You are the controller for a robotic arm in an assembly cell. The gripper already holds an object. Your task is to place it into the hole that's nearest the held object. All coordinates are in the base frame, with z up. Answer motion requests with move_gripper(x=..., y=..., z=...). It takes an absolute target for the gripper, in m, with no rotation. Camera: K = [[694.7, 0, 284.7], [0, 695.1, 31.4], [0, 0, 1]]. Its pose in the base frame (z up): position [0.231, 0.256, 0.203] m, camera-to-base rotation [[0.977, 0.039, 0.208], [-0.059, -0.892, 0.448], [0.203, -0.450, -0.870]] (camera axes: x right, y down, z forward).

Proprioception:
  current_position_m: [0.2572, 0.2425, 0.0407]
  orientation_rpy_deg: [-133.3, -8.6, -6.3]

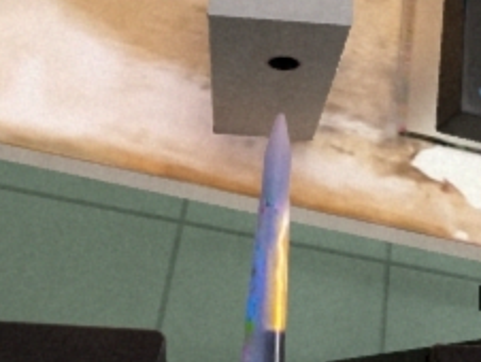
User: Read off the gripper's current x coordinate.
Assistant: 0.2572 m

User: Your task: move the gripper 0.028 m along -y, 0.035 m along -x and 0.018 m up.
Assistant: move_gripper(x=0.2222, y=0.2145, z=0.0587)
